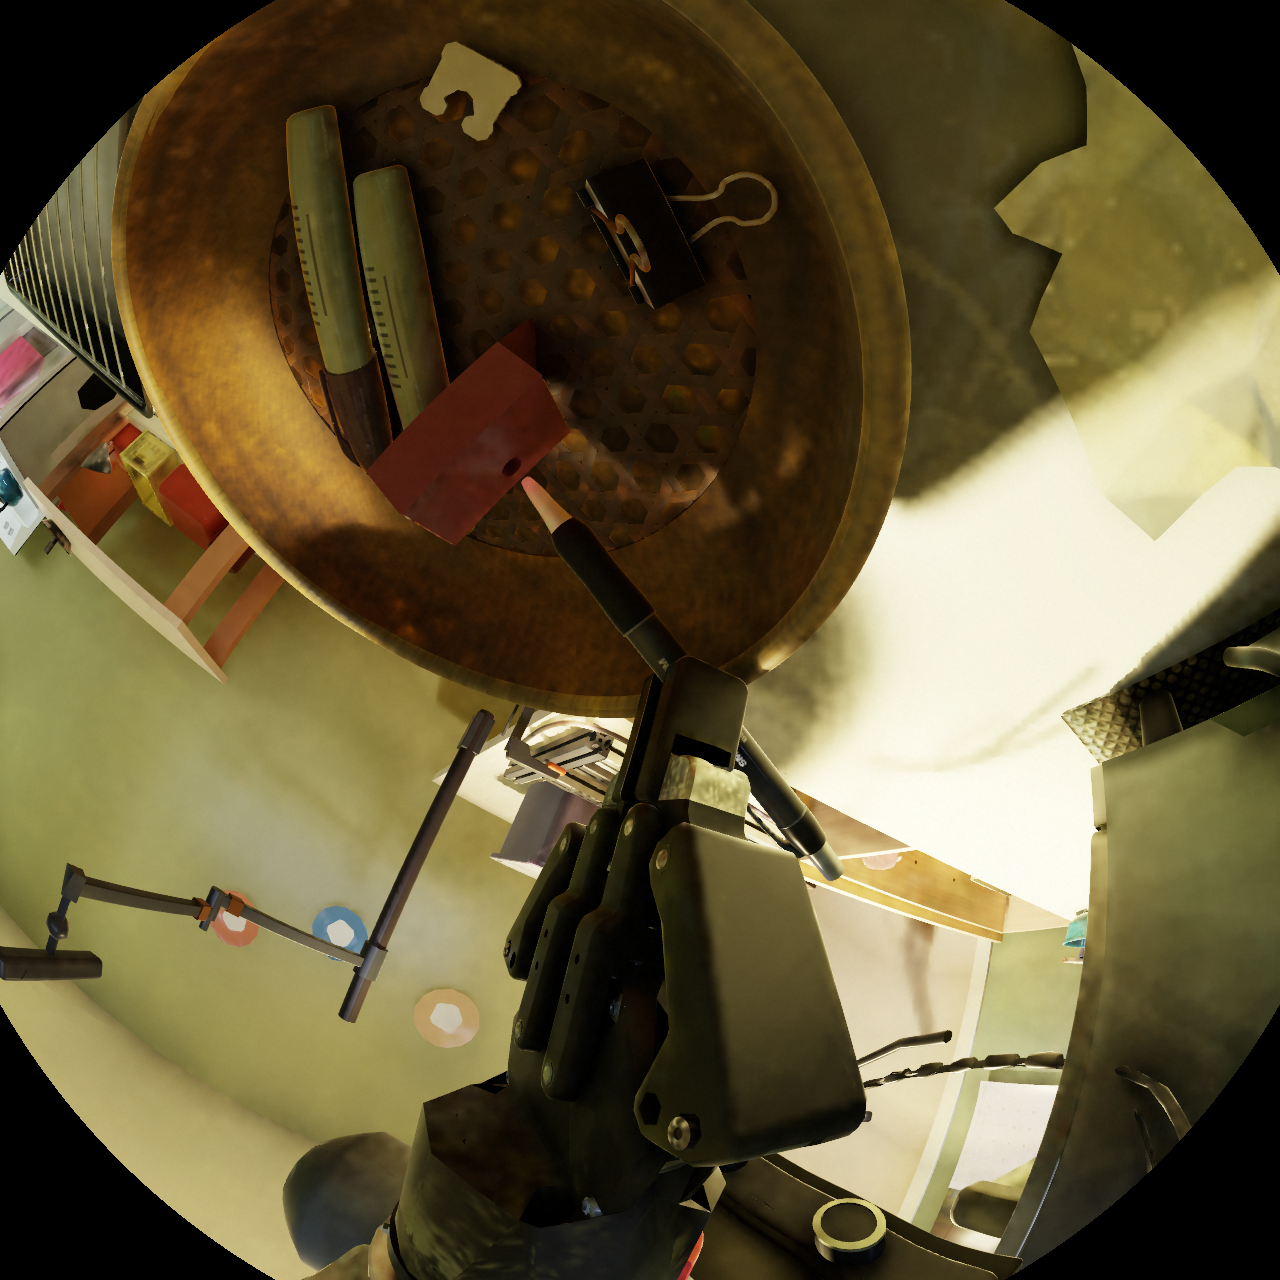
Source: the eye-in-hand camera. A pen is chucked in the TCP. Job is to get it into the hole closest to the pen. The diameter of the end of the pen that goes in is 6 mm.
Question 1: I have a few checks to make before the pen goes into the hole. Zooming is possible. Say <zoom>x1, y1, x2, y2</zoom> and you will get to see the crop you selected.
<zoom>460, 410, 610, 560</zoom>
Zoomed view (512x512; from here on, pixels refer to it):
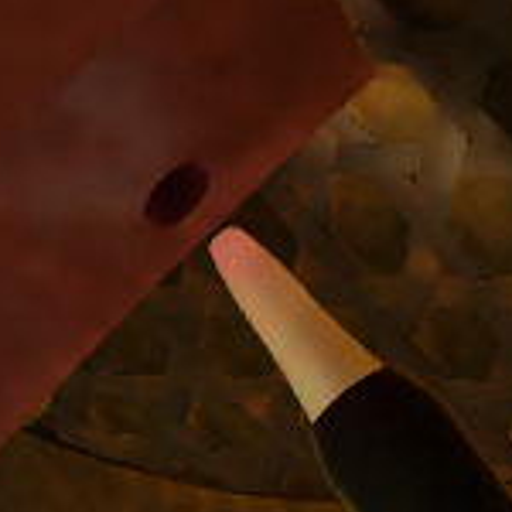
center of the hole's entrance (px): (177, 195)
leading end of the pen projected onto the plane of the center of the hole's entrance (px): (187, 204)
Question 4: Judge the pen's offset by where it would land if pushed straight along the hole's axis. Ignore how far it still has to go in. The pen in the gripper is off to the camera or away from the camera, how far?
Away from the camera, 2.1 mm.
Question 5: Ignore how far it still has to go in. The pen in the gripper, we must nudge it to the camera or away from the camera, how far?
To the camera, 2.1 mm.
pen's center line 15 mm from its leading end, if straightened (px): (343, 353)
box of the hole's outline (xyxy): [143, 161, 210, 229]
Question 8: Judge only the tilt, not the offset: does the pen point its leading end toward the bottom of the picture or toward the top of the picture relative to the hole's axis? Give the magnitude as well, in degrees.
up, 7.0 degrees
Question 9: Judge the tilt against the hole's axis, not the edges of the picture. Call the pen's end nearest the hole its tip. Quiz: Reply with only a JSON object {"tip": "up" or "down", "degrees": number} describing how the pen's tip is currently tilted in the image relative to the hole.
{"tip": "up", "degrees": 7.0}
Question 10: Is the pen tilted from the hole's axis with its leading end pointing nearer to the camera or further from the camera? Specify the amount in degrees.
nearer, 10.4 degrees
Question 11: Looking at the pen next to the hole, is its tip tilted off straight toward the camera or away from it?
Its tip is tilted off toward the camera.
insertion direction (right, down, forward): [-0.70, -0.70, 0.15]
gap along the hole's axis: 4.6 mm
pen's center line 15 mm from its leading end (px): (334, 377)
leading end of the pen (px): (222, 237)
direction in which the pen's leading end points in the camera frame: [-0.62, -0.78, -0.04]
